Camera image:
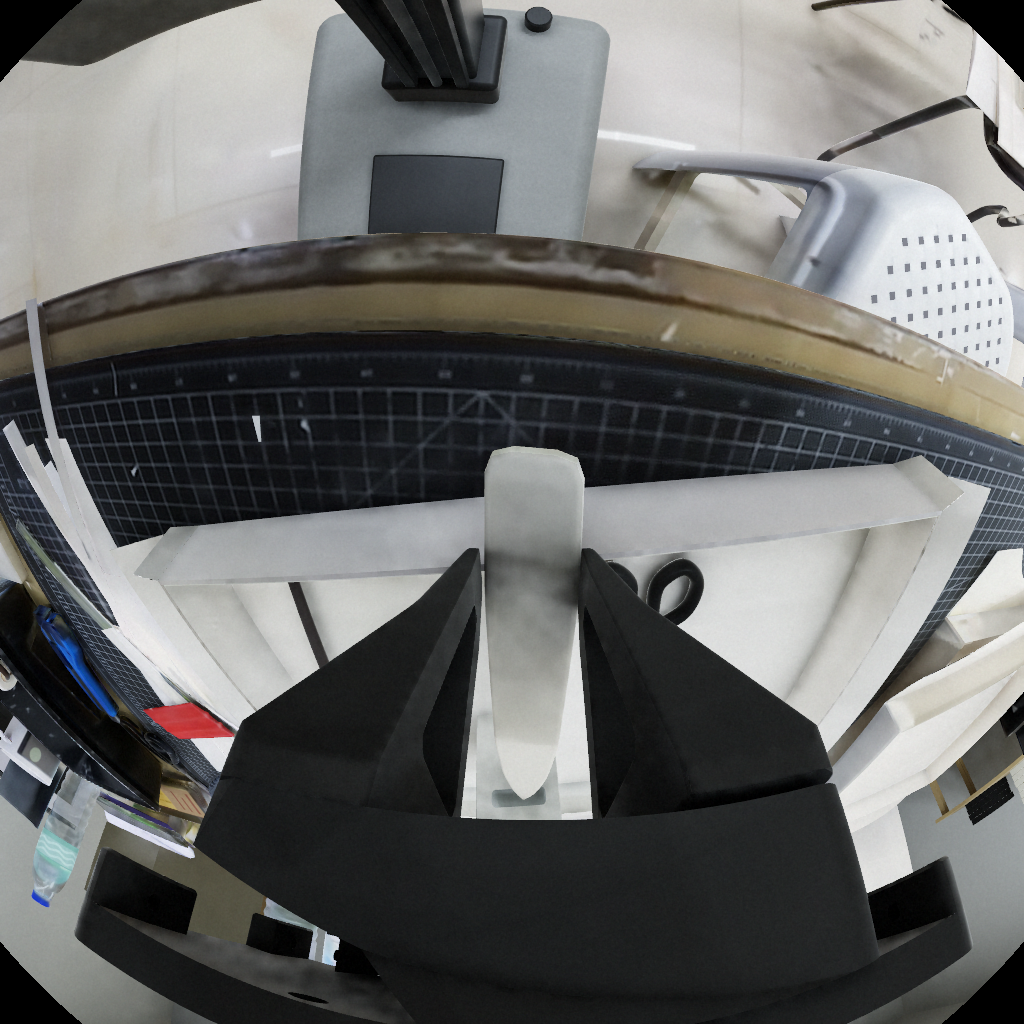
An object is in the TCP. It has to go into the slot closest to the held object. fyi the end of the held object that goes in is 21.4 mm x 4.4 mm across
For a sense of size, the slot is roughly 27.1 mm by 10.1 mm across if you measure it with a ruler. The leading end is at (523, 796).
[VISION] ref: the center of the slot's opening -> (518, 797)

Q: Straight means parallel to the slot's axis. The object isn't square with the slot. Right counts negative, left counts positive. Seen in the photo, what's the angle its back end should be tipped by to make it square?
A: 6°

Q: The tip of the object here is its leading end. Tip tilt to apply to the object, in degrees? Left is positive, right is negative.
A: -6°

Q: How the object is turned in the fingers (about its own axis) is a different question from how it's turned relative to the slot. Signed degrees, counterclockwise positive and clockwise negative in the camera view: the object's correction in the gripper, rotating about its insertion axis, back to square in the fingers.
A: 10°

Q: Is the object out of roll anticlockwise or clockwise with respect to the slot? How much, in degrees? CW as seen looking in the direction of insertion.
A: clockwise, 14 deg

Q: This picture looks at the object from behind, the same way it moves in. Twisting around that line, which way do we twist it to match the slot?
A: Counterclockwise.

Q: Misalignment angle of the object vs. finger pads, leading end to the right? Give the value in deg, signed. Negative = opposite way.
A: -1
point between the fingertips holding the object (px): (530, 567)
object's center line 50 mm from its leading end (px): (526, 754)
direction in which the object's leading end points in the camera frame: [0.00, 0.83, 0.55]
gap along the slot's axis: 0.2 mm
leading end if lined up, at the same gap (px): (518, 797)
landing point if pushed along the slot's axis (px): (523, 796)
